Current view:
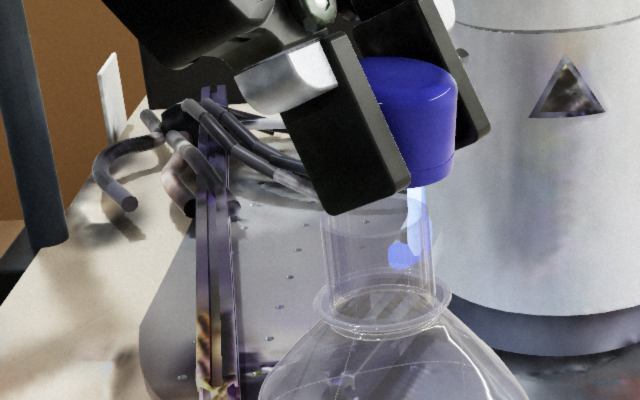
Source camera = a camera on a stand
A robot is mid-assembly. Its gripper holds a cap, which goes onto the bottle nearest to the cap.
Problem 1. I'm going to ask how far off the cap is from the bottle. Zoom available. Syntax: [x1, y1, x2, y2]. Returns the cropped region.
[260, 60, 530, 330]
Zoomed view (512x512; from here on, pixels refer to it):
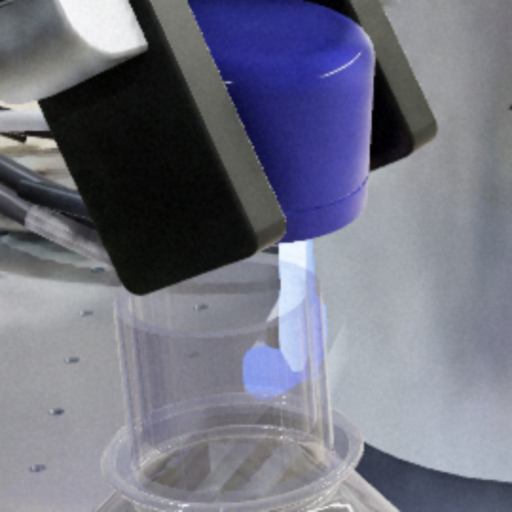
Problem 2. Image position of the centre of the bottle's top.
(217,295)
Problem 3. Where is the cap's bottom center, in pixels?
(240,194)
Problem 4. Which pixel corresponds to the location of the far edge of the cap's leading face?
(236,147)
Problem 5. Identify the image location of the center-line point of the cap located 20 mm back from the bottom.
(248,42)
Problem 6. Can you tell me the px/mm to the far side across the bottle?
3.2
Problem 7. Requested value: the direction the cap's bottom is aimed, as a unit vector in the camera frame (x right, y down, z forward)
[-0.03, 0.91, 0.42]
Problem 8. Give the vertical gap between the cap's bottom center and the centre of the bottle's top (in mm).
8 mm
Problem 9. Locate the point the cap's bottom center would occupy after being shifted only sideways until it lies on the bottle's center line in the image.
(211,235)
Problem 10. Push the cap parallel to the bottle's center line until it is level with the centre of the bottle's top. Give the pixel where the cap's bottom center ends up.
(245,252)
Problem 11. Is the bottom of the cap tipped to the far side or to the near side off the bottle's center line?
far side
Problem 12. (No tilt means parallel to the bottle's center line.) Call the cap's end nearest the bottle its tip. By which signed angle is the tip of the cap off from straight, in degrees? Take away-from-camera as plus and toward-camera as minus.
+3°
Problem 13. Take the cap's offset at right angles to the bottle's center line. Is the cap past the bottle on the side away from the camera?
Yes
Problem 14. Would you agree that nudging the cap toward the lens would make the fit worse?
No
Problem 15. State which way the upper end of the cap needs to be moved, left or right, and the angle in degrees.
Left, 7 degrees
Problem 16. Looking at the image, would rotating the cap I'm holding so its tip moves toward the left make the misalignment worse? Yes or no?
Yes
